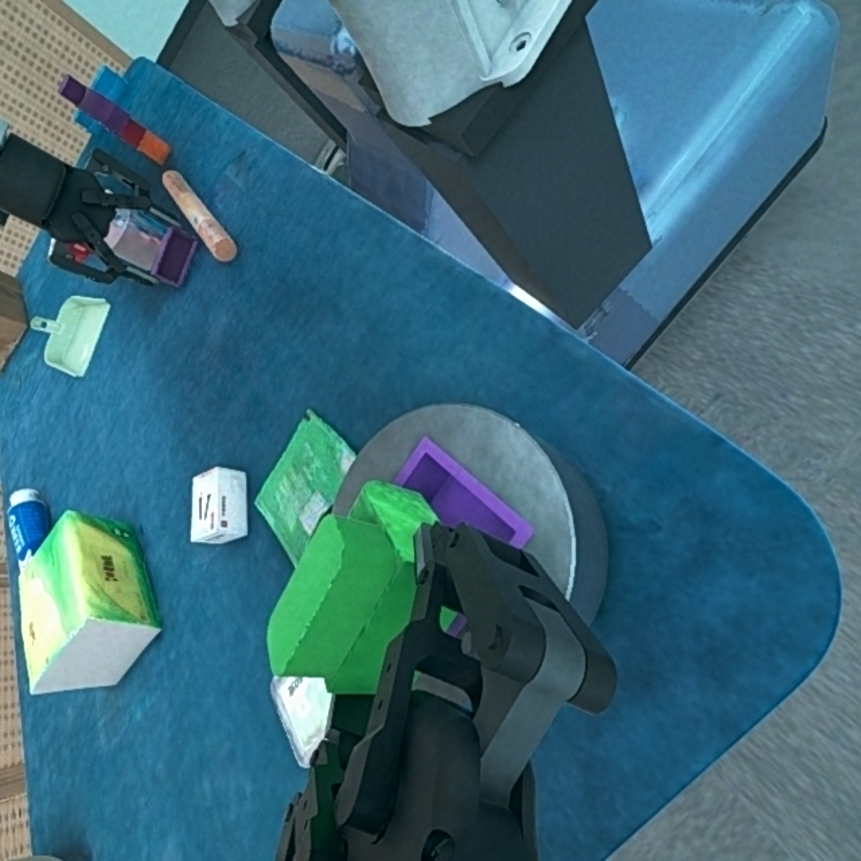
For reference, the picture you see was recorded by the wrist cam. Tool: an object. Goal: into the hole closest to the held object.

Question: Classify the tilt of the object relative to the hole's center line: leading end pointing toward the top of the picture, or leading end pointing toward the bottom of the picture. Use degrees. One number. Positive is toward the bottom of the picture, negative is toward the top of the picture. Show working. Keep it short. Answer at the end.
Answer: Leading end at [413, 584]
50 mm back along its center line: [315, 568]
If it were straight, that would be at [338, 588]
The difference has a component of 18.1 px toward the top of the picture
At about 2.66 px/mm, that's 18.1 / 2.66 = 6.8 mm
Its tail end leans asin(6.8 / 50) = 8° that way, so its leading end points toward the bottom of the picture
=> 8
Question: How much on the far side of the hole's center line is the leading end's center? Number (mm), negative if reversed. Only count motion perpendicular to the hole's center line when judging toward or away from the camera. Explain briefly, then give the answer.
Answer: Leading end at [413, 584], hole at [430, 541]
Gap along the axis ≈ 16.7 mm
Pushed straight in, it lands at [433, 583]
Its miss has a component of 3.8 px nearer to the camera
Scale that way ≈ 1.67 px/mm
Offset = 3.8 / 1.67 = 2.3 mm
=> -2.3
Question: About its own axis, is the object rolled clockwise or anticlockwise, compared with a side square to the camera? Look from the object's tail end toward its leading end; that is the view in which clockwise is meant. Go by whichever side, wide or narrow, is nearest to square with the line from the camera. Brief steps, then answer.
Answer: Across its leading end, its midline runs from [382, 637] to [446, 529]
Square to the camera, that would run from [402, 659] to [424, 517]
So it's rolled about 36° clockwise
=> clockwise
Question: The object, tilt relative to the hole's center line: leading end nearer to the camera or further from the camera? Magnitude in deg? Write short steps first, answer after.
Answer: If it were straight, the object would be seen about 35° from end-on
It's seen about 54° from end-on
Its tail end leans 54 - 35 = 19° further from the camera, so its leading end points nearer to the camera
=> 19° nearer
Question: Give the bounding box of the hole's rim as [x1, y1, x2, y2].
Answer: [359, 451, 516, 642]
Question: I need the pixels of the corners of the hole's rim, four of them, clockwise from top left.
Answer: [425, 451], [516, 532], [434, 642], [359, 548]
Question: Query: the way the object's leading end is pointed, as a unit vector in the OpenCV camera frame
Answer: [0.78, 0.31, 0.54]
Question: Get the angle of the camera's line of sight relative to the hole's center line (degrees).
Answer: 33
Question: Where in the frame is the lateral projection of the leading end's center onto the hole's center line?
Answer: [411, 539]
